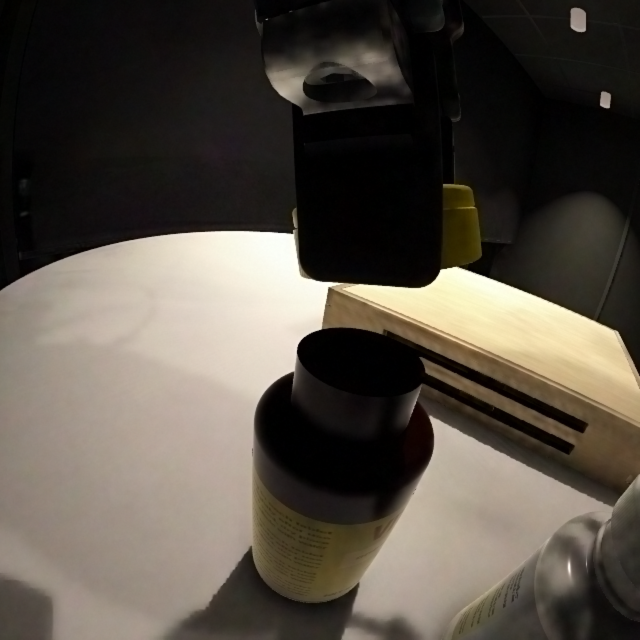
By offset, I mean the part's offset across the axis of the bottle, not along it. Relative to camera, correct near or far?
Near
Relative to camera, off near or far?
Far
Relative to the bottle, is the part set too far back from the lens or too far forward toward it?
Too far back from the lens, 1 mm.
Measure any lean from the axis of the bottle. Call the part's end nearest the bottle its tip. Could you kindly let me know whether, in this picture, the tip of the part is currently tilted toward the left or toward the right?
The tip is tilted toward the right.
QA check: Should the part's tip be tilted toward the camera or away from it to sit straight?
The tip should be tilted 5° away from the camera.
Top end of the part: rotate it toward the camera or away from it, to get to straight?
Toward
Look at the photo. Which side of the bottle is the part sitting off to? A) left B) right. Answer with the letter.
B
